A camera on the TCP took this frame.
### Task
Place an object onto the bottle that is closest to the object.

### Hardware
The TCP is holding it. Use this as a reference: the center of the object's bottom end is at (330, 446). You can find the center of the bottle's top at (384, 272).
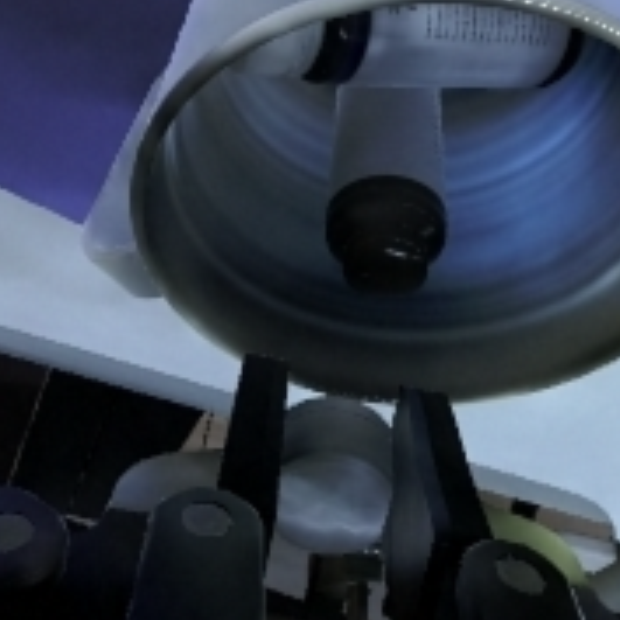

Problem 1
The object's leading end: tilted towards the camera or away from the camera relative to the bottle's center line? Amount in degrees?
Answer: away, 21°

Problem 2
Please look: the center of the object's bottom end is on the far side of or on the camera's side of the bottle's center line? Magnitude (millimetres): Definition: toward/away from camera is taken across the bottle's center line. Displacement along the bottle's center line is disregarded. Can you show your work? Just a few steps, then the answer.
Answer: Leading end at (330, 446), bottle at (384, 272)
Gap along the axis ≈ 32.2 mm
Pushed straight on, it lands at (341, 296)
Its miss has a component of 25.5 px away from the camera
Scale that way ≈ 3.32 px/mm
Offset = 25.5 / 3.32 = 7.7 mm
Answer: far side, 7.7 mm

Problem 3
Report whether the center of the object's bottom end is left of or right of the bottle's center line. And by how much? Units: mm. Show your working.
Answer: Leading end at (330, 446), bottle at (384, 272)
Gap along the axis ≈ 32.2 mm
Pushed straight on, it lands at (341, 296)
Its miss has a component of 42.7 px left
Scale that way ≈ 5.21 px/mm
Offset = 42.7 / 5.21 = 8.2 mm
Answer: left, 8.2 mm
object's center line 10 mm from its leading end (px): (329, 490)
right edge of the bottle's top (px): (428, 274)
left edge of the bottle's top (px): (342, 270)
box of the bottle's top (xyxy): [342, 243, 427, 299]
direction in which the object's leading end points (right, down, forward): [0.04, -0.43, 0.90]
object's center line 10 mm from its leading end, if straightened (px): (326, 504)
